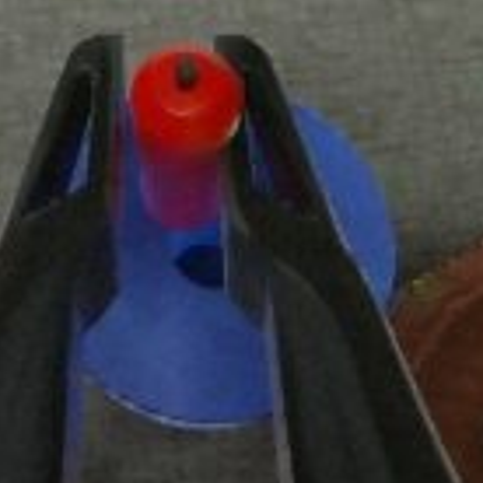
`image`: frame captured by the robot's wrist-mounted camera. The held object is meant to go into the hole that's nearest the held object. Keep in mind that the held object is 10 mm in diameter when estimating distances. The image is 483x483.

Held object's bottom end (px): [183, 193]
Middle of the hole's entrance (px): [215, 246]
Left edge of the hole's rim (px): [170, 244]
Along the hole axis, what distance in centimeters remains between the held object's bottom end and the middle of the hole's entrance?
Can't tell exactly when looking along the axis: roughly 0.00 to 1.30 cm. A side view would settle it.
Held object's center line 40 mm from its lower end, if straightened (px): [193, 77]
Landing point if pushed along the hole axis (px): [183, 197]
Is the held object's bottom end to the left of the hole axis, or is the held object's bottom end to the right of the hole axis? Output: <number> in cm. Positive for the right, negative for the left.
-0.41
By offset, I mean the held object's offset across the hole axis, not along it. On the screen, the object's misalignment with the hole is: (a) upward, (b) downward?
(a) upward
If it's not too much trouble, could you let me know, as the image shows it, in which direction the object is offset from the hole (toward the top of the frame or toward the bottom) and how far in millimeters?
Toward the top of the frame, 6.1 mm
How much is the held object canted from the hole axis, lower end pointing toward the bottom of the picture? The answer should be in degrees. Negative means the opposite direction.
+0.3
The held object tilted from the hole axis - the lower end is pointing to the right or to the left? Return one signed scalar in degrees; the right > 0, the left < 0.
+0.9
